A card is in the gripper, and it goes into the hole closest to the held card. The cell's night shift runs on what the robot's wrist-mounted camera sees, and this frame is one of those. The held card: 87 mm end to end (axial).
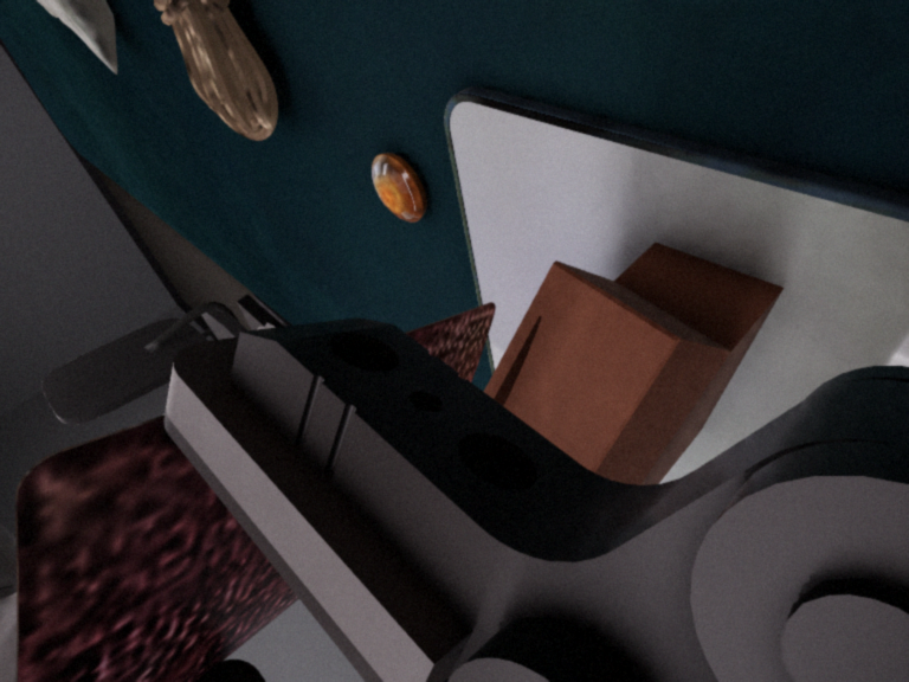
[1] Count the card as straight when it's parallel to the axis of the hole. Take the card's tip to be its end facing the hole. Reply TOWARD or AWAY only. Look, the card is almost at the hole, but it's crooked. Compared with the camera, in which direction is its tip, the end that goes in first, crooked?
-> AWAY

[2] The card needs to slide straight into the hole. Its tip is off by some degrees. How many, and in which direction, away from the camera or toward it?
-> 14 degrees, away from the camera.

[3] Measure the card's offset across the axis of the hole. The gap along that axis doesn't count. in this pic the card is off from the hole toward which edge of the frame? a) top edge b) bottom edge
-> a

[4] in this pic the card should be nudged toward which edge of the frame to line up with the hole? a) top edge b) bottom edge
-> b

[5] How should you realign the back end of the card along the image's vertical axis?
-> Tilt it up

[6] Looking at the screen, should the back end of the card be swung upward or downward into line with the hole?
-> upward

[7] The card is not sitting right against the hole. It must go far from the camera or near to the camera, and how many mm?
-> Near to the camera, by 0.6 mm.
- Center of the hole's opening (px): [485, 425]
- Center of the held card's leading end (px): [454, 413]
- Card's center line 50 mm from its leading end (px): [293, 516]
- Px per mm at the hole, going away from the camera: 3.2
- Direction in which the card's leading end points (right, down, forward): [0.49, -0.21, 0.85]
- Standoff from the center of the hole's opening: 9.9 mm
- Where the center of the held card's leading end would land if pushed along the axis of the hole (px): [483, 413]
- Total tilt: 23°
